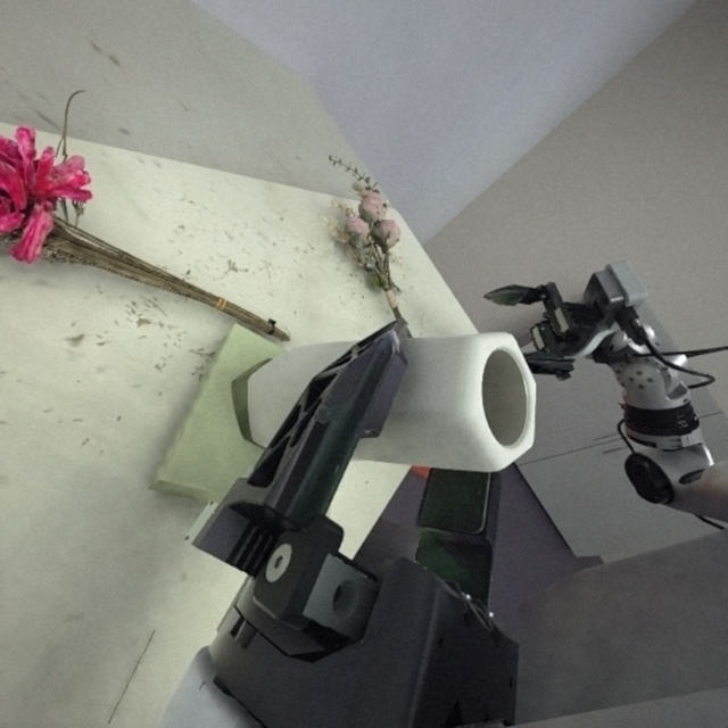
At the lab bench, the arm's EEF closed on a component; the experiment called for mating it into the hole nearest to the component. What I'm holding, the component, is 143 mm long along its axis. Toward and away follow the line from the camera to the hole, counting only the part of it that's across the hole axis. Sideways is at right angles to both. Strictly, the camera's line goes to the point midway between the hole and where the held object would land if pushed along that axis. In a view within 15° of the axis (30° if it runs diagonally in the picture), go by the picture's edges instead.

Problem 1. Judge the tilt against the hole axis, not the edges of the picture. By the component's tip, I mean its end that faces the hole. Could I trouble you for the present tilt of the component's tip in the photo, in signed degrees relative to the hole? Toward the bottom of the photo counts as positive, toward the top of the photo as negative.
-14°

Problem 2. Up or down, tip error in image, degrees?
Up 14°

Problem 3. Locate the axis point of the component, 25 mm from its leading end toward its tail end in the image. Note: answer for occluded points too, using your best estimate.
(317, 402)

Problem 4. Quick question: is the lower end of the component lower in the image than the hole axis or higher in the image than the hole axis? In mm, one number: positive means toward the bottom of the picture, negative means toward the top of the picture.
6.0

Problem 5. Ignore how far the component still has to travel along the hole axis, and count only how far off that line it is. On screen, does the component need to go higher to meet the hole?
Yes

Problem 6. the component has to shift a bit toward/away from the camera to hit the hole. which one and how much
away, 3.0 mm

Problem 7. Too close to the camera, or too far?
Too close.

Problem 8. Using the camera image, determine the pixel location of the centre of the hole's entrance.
(281, 404)

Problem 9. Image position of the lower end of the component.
(298, 403)

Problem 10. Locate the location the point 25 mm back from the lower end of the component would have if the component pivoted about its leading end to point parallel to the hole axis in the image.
(320, 387)

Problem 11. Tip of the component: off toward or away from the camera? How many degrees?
Away, 17°

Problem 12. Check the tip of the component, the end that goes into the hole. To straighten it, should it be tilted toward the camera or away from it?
Toward the camera

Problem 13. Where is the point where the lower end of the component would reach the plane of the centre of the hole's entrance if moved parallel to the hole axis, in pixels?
(284, 413)

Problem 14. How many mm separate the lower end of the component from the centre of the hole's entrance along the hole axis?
19.8 mm

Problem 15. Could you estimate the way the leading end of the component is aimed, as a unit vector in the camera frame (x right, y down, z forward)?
[-0.62, 0.11, 0.77]
